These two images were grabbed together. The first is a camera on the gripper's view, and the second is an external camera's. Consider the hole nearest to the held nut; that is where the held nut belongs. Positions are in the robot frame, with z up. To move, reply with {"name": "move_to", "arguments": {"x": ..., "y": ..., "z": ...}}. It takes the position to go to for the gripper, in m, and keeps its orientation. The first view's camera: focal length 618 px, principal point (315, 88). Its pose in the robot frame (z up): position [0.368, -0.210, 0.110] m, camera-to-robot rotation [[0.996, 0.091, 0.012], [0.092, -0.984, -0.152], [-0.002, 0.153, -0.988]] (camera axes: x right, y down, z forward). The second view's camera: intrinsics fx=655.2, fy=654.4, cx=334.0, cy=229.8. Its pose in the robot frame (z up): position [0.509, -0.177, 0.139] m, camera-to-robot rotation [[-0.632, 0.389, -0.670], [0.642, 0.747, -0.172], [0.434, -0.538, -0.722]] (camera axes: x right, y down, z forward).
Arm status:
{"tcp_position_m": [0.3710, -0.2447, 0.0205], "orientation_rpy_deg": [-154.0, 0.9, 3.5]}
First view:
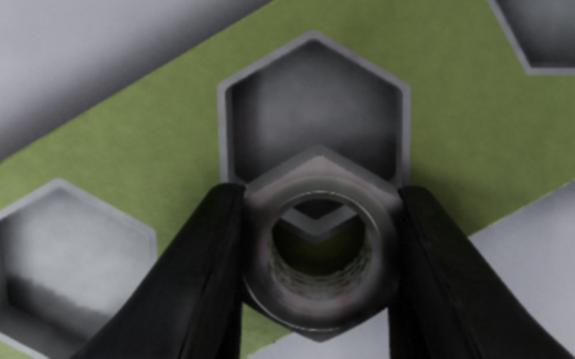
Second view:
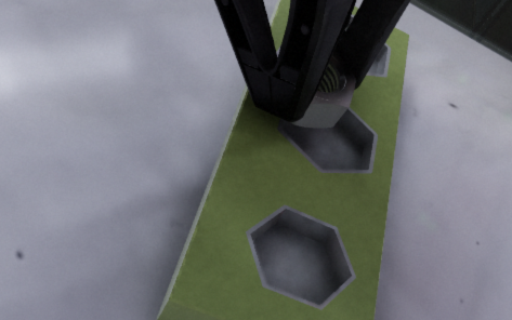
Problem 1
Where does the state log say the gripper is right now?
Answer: [0.3710, -0.2447, 0.0205]

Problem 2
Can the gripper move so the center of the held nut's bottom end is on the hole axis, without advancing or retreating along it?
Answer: {"name": "move_to", "arguments": {"x": 0.3691, "y": -0.2314, "z": 0.0205}}
